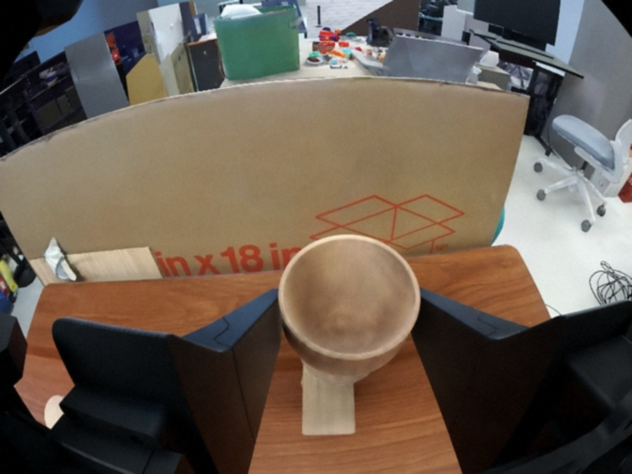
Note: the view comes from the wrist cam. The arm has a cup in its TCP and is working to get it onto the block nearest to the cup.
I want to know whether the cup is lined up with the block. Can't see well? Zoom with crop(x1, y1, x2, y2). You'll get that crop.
crop(220, 230, 460, 470)
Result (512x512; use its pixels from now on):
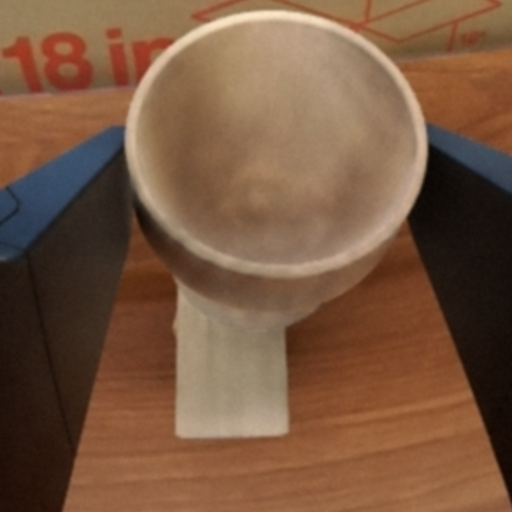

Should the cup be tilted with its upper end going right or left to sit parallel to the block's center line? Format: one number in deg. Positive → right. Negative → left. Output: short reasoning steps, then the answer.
Bottom at (257, 245)
50 mm back along its center line: (274, 150)
If it were straight, that would be at (270, 144)
The difference has a component of 3.9 px right
At about 6.24 px/mm, that's 3.9 / 6.24 = 0.6 mm
Its upper end leans asin(0.6 / 50) = 1° that way, so its bottom points left
Answer: -1
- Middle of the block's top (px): (230, 277)
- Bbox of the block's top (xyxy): [174, 136, 290, 436]
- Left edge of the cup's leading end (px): (168, 237)
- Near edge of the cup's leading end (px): (250, 331)
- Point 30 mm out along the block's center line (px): (230, 242)
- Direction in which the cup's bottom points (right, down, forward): [0.02, 0.63, 0.78]
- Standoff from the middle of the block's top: 31.7 mm
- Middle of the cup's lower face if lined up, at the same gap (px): (231, 240)
